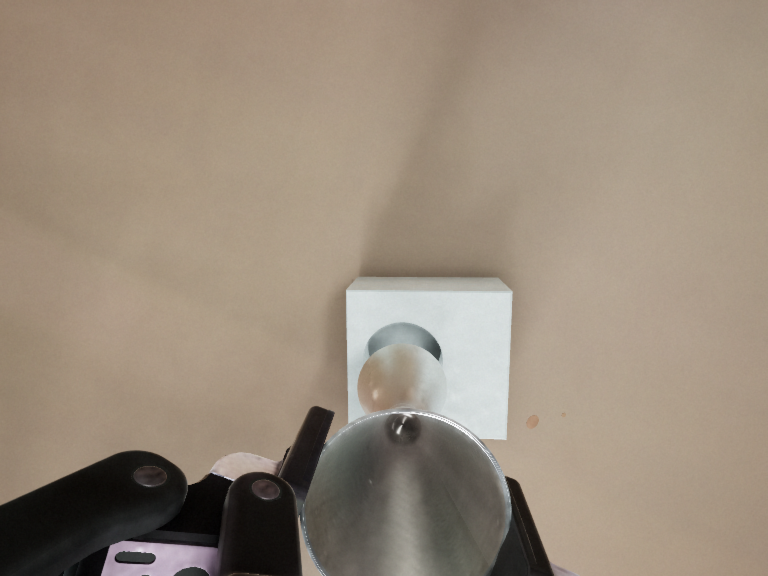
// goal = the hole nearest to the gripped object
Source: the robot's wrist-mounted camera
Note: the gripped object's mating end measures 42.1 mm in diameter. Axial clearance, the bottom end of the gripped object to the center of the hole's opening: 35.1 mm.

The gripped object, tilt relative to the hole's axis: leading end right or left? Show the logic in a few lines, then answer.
Leading end at (402, 387)
50 mm back along its center line: (402, 421)
If it were straight, that would be at (396, 439)
The difference has a component of 4.3 px right
At about 2.75 px/mm, that's 4.3 / 2.75 = 1.6 mm
Its rear end leans asin(1.6 / 50) = 2° that way, so its leading end points left
=> left

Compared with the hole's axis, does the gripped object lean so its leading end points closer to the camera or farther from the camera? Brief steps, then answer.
If it were straight, the gripped object would be seen about 22° from end-on
It's seen about 14° from end-on
Its rear end leans 22 - 14 = 8° closer to the camera, so its leading end points farther from the camera
=> farther

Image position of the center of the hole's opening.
(402, 361)

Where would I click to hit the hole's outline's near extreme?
(407, 322)

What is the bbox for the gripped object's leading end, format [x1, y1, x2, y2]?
[357, 343, 447, 432]

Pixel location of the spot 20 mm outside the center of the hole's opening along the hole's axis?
(400, 374)

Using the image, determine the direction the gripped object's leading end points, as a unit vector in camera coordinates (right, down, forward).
[0.03, -0.03, 1.00]

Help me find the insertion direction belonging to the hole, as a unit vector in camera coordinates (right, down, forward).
[0.08, -0.17, 0.98]

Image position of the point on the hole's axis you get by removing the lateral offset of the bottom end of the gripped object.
(399, 385)

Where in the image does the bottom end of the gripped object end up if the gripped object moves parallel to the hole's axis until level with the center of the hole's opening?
(404, 363)

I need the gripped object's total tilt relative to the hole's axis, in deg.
8°
